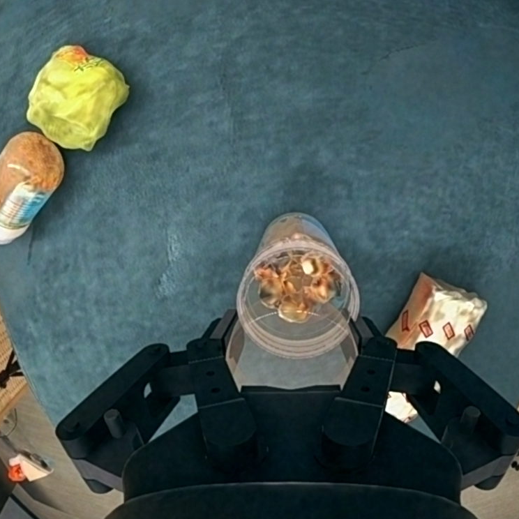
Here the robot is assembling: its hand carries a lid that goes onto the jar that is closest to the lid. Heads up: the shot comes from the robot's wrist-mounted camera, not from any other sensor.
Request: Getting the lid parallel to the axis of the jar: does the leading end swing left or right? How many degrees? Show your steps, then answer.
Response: Leading end at (291, 348)
10 mm back along its center line: (292, 362)
If it were straight, that would be at (291, 362)
The difference has a component of 0.1 px right
At about 2.4 px/mm, that's 0.1 / 2.4 = 0.0 mm
Its tail end leans asin(0.0 / 10) = 0° that way
Answer: 0 degrees
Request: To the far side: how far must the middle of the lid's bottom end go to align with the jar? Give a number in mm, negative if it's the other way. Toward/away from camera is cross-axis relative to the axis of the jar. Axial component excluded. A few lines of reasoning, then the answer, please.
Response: Leading end at (291, 348), jar at (298, 308)
Gap along the axis ≈ 7.2 mm
Pushed straight on, it lands at (291, 340)
Its miss has a component of 31.9 px to the far side
Scale that way ≈ 1.93 px/mm
Offset = 31.9 / 1.93 = 16.5 mm
Answer: -16.5
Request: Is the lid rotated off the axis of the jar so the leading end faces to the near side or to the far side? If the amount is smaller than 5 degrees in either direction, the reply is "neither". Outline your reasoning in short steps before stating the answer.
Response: Leading end at (291, 348)
10 mm back along its center line: (292, 362)
If it were straight, that would be at (291, 362)
The difference has a component of 0.1 px to the far side
At about 1.92 px/mm, that's 0.1 / 1.92 = 0.1 mm
Its tail end leans asin(0.1 / 10) = 1° that way, so its leading end points to the near side
Answer: neither
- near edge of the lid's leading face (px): (290, 292)
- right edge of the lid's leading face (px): (352, 346)
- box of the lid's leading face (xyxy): [230, 292, 352, 393]
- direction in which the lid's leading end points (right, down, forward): [-0.04, -0.44, 0.90]
